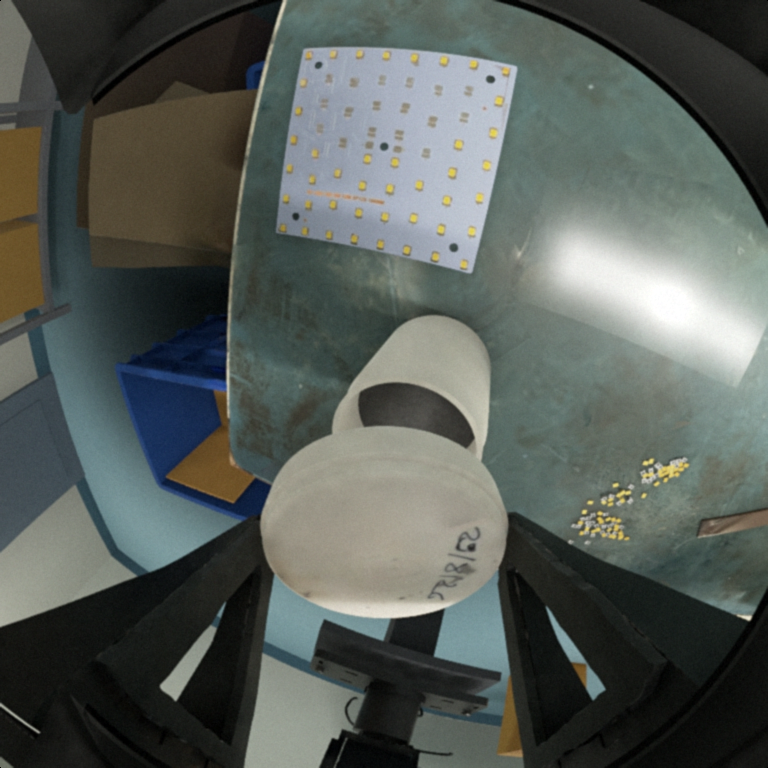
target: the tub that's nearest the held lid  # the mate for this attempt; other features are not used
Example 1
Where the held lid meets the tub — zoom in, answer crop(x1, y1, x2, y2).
crop(260, 320, 600, 660)
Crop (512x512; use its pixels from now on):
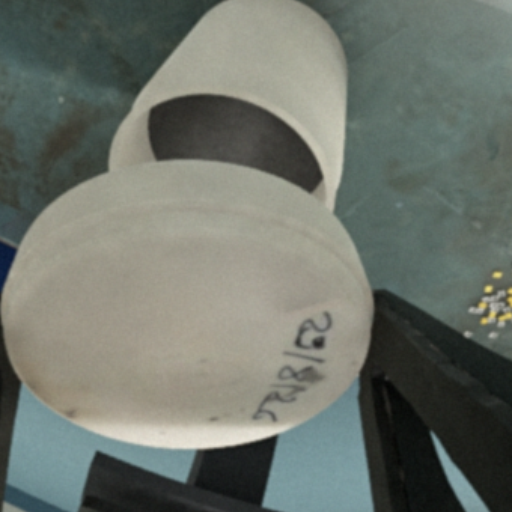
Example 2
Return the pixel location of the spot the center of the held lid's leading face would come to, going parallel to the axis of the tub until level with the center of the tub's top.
(228, 193)
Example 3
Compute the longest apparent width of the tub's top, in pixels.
230 px
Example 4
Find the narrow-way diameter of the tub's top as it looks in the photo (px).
182 px
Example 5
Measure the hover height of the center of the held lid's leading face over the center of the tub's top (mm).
34 mm
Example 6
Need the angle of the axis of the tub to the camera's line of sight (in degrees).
39°
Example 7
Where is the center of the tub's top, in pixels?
(217, 191)
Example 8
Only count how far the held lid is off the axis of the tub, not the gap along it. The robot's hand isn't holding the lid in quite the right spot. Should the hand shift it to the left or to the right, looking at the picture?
It should shift it to the left.
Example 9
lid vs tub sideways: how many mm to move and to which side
3 mm, left
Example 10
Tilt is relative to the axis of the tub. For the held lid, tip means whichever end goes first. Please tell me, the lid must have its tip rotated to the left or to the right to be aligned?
To the right.
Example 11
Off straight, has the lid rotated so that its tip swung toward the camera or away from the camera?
Away from the camera
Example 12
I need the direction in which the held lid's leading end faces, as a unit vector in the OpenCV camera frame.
[0.01, -0.46, 0.89]
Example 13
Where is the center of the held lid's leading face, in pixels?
(187, 300)
